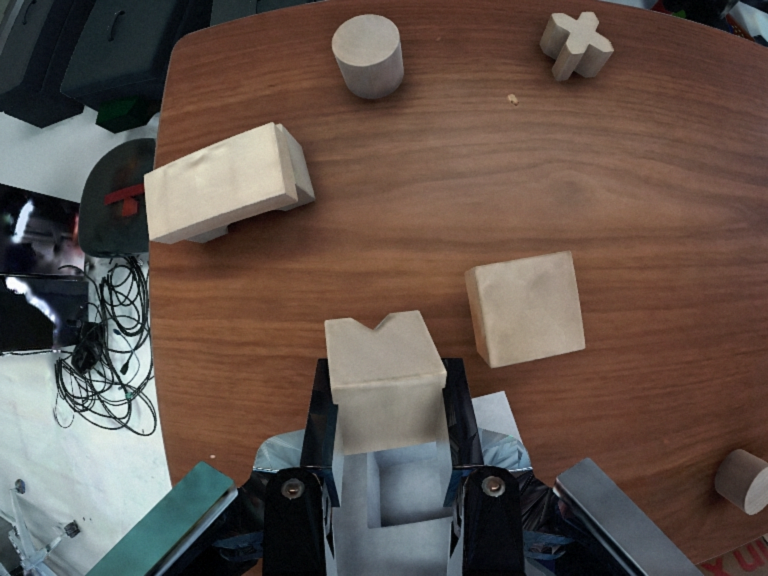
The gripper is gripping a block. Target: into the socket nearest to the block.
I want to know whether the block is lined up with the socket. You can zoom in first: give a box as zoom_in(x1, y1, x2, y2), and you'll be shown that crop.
zoom_in(200, 266, 510, 576)
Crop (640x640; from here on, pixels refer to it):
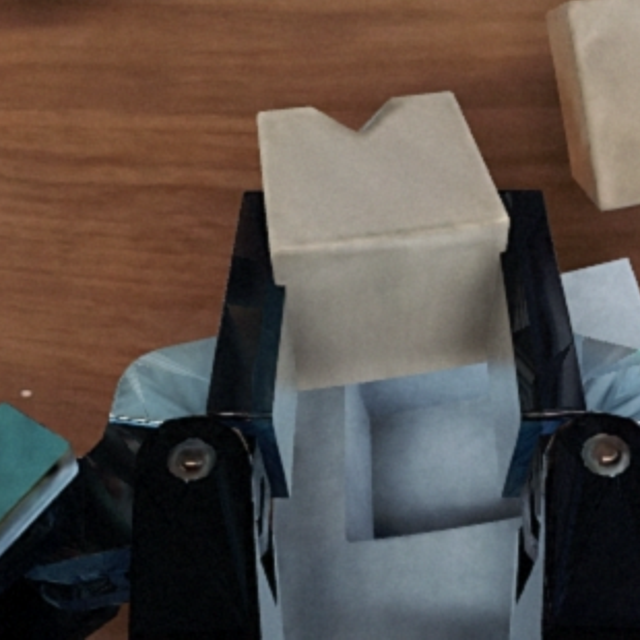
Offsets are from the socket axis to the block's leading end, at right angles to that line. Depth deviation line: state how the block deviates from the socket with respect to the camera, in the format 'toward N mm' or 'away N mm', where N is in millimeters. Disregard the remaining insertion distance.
away 13.6 mm
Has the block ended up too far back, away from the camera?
Yes
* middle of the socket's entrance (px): [450, 432]
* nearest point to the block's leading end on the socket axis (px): [423, 361]
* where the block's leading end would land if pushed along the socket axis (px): [405, 380]
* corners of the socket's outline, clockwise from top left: [344, 367], [539, 329], [577, 505], [345, 543]
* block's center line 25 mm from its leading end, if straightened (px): [329, 190]
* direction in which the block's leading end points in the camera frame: [0.01, 0.86, 0.51]
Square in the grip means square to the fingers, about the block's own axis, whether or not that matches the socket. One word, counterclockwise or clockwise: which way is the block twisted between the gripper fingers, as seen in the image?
counterclockwise
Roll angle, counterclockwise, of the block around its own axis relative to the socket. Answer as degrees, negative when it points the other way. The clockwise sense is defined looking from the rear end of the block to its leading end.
8
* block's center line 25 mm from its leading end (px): [373, 185]
